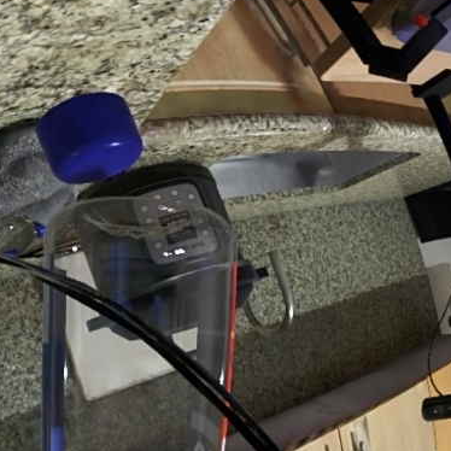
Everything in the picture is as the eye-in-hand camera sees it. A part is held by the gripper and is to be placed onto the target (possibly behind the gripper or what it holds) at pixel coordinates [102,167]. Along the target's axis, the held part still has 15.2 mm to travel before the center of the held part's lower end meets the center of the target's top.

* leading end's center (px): (138, 213)
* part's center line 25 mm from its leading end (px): (137, 284)
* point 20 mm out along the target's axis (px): (124, 223)
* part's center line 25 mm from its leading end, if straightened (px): (163, 281)
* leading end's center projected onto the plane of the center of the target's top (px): (123, 175)
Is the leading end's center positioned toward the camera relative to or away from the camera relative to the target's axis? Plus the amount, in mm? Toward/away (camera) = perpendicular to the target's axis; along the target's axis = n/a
14 mm away
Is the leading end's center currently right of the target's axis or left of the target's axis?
right
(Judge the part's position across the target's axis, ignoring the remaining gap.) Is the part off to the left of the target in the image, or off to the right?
It's off to the right.
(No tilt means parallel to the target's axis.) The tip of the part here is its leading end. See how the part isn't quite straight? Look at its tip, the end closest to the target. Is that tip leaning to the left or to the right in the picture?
Right
